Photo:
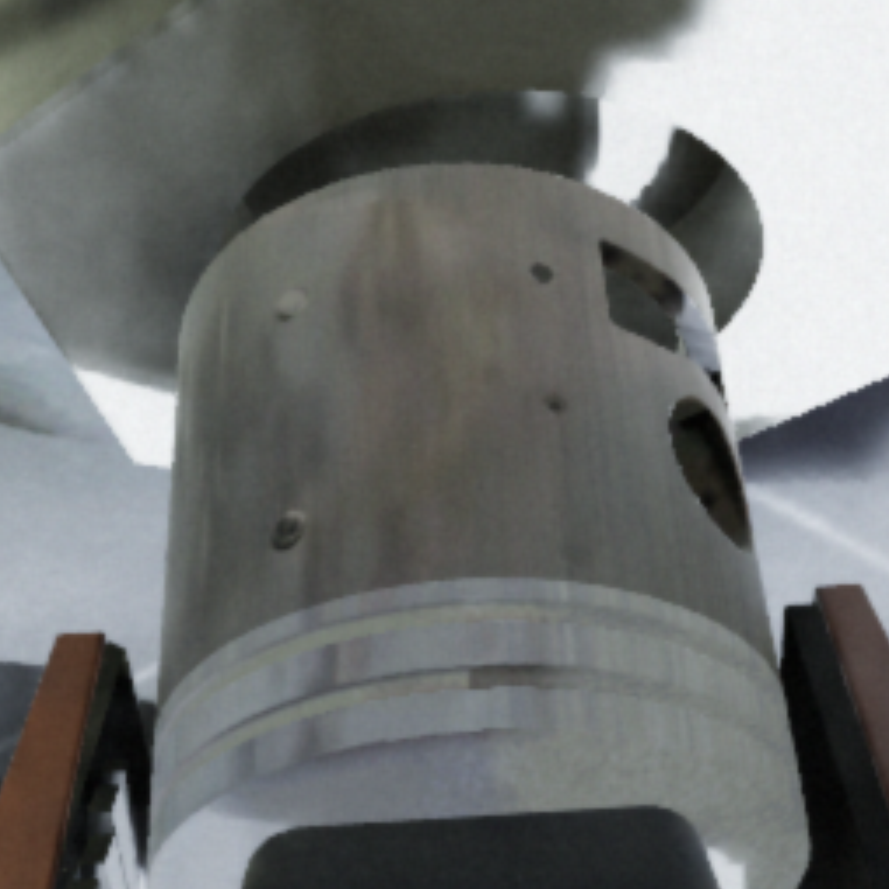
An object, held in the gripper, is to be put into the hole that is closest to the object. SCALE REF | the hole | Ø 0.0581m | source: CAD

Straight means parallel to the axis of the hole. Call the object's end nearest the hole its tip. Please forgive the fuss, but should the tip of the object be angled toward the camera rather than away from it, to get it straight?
Yes
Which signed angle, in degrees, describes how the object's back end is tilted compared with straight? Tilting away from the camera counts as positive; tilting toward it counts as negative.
-6°
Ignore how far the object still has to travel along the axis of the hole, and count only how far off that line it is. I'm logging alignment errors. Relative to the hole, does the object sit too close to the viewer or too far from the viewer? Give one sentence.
It sits too far from the viewer.
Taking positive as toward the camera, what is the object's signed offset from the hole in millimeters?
-6 mm
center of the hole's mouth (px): (490, 275)
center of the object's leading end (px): (447, 353)
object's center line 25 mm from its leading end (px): (459, 548)
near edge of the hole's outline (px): (482, 91)
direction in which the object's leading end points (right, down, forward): [-0.05, -0.78, 0.63]
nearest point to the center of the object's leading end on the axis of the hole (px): (494, 321)
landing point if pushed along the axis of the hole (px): (444, 309)
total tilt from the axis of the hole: 6°
